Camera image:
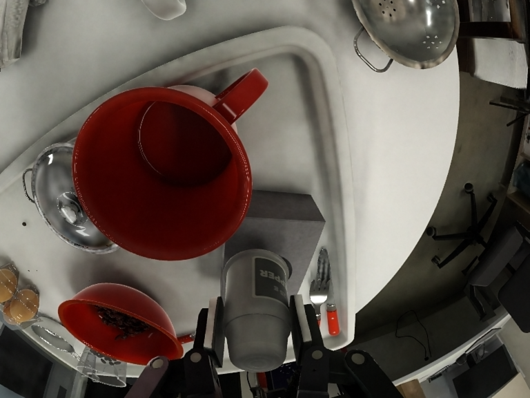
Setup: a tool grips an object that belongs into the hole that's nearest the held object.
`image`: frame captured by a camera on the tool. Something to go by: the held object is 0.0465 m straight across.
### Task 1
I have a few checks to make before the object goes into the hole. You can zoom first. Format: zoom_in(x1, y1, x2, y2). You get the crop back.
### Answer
zoom_in(110, 98, 410, 398)
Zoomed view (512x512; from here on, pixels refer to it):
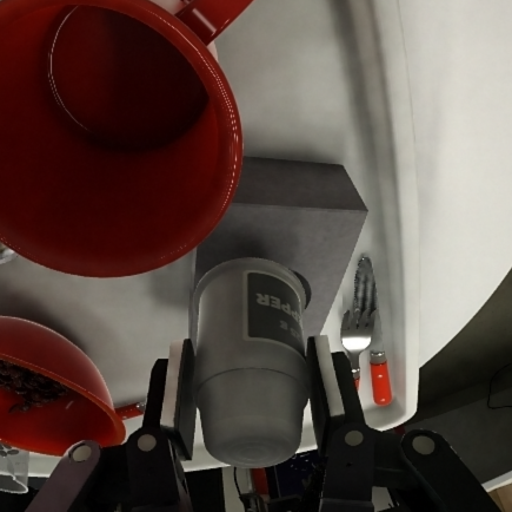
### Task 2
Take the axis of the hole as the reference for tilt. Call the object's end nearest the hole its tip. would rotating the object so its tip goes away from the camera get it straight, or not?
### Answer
no
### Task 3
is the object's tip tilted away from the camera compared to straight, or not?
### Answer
yes
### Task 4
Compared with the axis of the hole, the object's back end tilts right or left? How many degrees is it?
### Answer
4° left
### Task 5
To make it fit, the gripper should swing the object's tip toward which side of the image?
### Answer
Left
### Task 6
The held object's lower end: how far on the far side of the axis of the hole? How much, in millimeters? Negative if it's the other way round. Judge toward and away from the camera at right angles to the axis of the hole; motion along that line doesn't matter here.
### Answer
-24.3
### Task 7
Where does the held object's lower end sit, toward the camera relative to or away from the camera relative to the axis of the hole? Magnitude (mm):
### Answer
24.3 mm toward
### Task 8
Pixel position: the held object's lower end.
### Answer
[249, 300]
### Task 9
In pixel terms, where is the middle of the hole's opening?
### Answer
[263, 300]
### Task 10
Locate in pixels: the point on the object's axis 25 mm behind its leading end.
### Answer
[250, 344]
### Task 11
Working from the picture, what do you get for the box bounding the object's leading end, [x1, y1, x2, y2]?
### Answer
[194, 256, 304, 337]
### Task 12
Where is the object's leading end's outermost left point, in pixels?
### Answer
[195, 305]
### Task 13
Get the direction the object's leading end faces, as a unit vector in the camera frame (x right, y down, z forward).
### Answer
[-0.04, -0.41, 0.91]
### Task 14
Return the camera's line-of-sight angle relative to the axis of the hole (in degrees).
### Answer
49
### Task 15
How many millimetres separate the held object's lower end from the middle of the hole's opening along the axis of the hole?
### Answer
19.9 mm
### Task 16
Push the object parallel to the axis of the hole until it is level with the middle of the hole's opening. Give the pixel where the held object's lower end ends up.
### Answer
[245, 268]
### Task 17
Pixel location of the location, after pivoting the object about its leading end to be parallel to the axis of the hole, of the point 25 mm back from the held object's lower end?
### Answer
[256, 349]
